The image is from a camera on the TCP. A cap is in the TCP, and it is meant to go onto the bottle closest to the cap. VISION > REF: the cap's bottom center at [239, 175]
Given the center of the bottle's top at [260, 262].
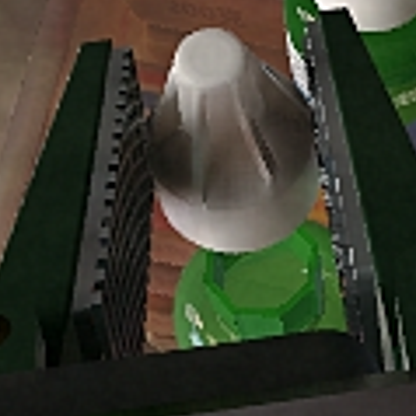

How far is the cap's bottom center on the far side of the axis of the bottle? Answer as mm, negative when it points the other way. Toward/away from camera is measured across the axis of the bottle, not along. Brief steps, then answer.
Bottom at [239, 175], bottle at [260, 262]
Gap along the axis ≈ 26.9 mm
Pushed straight on, it lands at [255, 236]
Its miss has a component of 26.1 px farther from the camera
Scale that way ≈ 5.17 px/mm
Offset = 26.1 / 5.17 = 5.0 mm
So: +5.0
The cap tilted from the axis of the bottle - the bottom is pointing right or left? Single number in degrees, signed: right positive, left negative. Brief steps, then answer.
Bottom at [239, 175]
30 mm back along its center line: [218, 88]
If it were straight, that would be at [215, 87]
The difference has a component of 1.7 px right
At about 7.1 px/mm, that's 1.7 / 7.1 = 0.2 mm
Its top leans asin(0.2 / 30) = 0° that way
So: 0
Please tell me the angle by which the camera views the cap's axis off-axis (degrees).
25
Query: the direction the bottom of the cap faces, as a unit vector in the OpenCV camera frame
[0.05, 0.47, 0.88]
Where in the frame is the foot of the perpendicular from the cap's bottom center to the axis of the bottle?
[244, 203]
